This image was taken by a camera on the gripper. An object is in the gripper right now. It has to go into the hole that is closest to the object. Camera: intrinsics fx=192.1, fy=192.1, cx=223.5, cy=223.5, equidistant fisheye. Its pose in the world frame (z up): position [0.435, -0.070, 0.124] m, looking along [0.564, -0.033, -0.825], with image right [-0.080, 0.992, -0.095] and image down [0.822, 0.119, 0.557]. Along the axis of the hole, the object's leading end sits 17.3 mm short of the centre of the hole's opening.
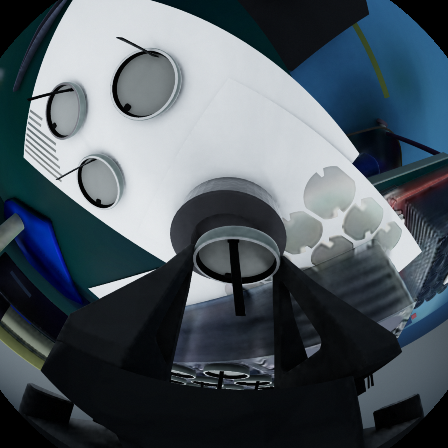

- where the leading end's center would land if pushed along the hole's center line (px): [238, 233]
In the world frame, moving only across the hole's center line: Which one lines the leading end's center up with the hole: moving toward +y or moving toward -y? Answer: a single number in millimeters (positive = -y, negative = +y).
+6.2
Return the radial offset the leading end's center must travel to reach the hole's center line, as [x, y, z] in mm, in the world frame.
[10.7, -6.2, 0.0]
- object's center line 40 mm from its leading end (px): [230, 320]
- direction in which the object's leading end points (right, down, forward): [0.11, -0.71, 0.70]
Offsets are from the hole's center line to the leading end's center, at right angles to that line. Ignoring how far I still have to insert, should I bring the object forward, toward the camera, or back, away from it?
I should bring it back.
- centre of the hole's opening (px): [227, 245]
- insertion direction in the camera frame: [0.09, -0.56, 0.83]
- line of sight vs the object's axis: 54 deg
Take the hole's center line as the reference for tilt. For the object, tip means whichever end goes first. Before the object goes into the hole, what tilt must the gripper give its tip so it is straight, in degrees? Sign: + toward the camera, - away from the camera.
-11°
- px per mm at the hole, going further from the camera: 1.1
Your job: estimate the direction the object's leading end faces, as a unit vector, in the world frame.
[-0.19, 0.00, -0.98]
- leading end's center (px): [237, 252]
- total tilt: 11 deg
